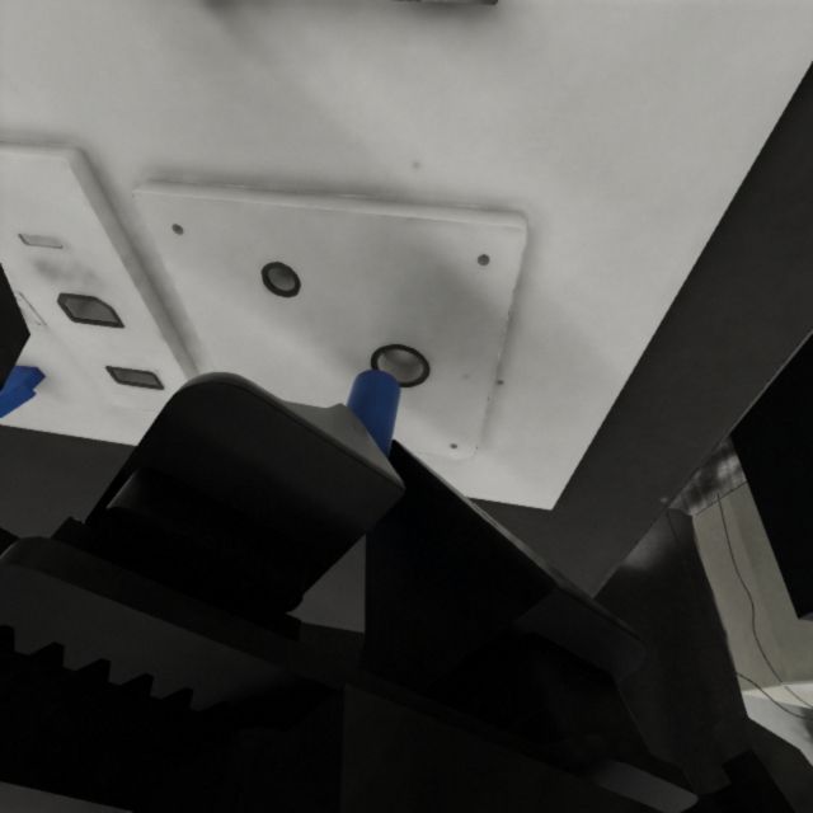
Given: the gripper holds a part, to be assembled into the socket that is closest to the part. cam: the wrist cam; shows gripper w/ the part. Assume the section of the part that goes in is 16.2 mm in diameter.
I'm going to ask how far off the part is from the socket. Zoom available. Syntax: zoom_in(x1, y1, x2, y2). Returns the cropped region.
zoom_in(300, 300, 480, 480)
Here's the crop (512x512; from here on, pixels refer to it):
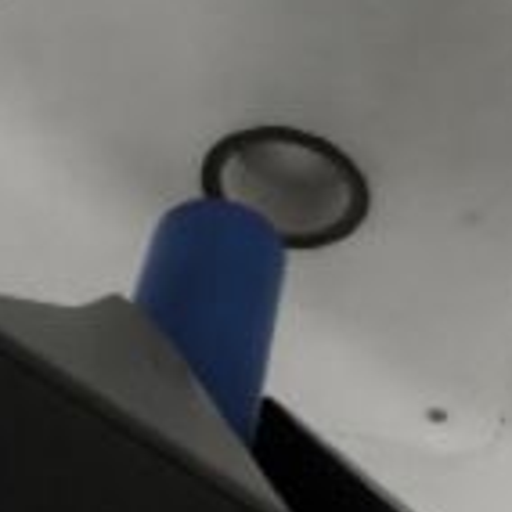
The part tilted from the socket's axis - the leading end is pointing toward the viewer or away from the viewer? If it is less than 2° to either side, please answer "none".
Away
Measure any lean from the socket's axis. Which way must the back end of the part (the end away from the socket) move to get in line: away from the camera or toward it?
Away from the camera
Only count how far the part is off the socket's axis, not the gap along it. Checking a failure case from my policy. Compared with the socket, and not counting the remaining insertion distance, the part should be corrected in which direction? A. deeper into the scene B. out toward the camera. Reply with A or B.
A
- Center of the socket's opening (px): [284, 190]
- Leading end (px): [219, 251]
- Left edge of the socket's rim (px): [220, 173]
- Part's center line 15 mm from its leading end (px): [196, 337]
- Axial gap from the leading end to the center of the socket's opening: 15.8 mm
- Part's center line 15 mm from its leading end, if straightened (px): [190, 352]
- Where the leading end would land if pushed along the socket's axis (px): [246, 158]
